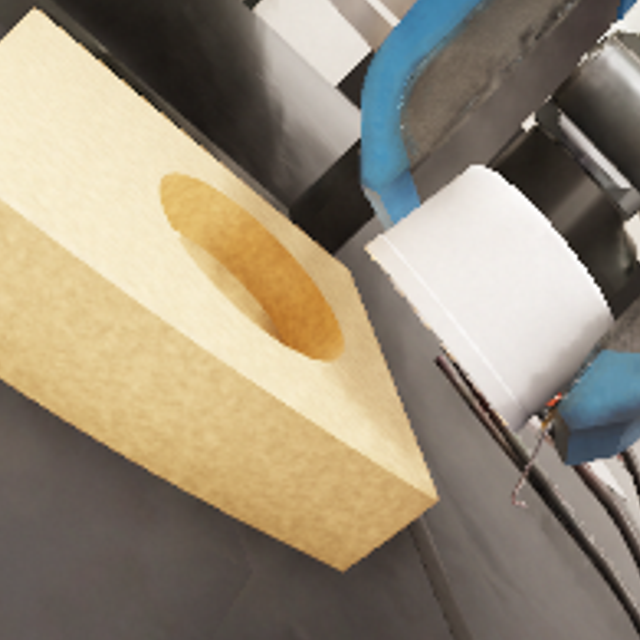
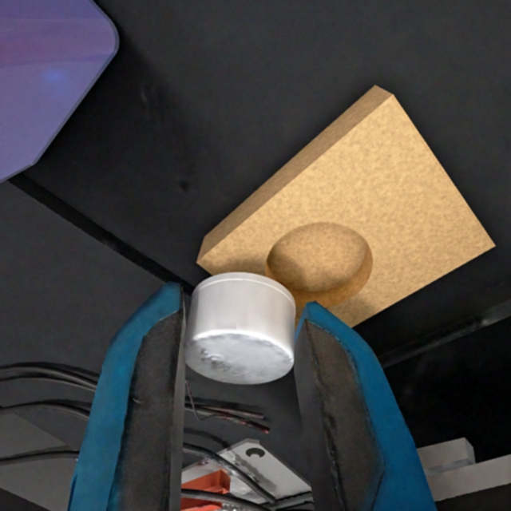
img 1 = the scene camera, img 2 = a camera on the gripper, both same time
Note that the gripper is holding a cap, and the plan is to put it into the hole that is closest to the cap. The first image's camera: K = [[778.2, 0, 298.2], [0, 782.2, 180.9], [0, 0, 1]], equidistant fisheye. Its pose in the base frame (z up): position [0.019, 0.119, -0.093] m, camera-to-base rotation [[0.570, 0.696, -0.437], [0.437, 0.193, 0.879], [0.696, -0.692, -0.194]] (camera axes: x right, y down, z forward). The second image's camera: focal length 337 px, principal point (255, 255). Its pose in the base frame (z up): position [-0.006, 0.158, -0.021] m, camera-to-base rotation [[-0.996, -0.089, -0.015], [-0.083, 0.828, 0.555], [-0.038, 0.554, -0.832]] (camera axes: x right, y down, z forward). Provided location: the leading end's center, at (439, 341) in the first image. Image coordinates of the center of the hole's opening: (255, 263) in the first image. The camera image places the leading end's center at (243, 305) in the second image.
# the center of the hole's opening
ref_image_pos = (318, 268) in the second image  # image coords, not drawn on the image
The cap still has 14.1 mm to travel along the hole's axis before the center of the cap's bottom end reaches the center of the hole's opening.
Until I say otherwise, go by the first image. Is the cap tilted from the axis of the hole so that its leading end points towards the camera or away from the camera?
towards

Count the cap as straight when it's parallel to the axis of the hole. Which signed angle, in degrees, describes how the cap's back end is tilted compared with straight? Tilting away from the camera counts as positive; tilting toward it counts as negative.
+12°

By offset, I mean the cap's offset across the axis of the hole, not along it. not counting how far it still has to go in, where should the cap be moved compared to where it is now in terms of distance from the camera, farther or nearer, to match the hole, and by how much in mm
nearer, 1.7 mm

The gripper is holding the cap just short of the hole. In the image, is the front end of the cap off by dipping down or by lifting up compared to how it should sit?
up

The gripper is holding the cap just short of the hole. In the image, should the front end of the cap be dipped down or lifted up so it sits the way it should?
down
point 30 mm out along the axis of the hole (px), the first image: (379, 141)
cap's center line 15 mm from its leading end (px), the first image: (507, 285)
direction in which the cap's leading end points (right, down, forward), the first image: [-0.78, 0.62, 0.00]
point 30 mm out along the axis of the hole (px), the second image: (328, 321)
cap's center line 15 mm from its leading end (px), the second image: (239, 340)
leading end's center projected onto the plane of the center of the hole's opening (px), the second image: (245, 283)
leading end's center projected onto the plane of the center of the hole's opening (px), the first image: (379, 394)

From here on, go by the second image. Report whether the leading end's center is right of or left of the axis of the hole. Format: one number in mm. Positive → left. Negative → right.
30.6

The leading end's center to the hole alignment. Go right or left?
right

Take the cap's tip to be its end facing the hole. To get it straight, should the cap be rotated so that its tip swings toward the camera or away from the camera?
Away from the camera
